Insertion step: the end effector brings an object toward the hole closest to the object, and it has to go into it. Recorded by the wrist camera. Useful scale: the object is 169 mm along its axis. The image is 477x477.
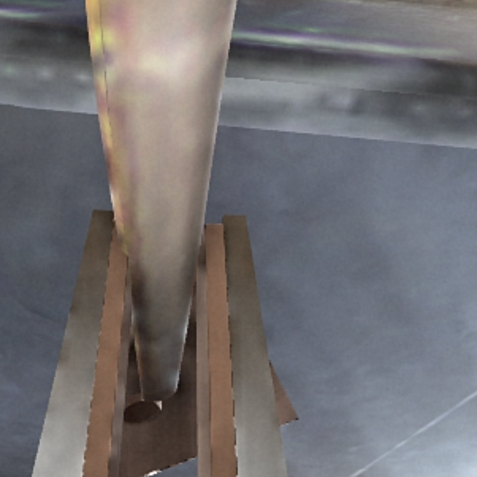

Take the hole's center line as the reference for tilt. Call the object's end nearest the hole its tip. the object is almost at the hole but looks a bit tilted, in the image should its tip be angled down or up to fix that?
its tip should be angled up.

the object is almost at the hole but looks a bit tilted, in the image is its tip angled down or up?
its tip is angled down.

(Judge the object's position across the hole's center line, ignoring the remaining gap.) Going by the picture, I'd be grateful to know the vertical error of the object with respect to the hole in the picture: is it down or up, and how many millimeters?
Up, 4.0 mm

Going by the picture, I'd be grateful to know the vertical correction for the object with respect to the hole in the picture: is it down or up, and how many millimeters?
Down, 4.0 mm

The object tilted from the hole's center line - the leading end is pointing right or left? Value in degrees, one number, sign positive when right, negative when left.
1

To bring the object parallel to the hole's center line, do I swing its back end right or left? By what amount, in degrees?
1 degree right
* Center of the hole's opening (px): (140,407)
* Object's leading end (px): (158,394)
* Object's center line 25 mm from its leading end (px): (161,352)
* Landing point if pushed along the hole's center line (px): (158,394)
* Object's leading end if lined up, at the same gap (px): (140,407)
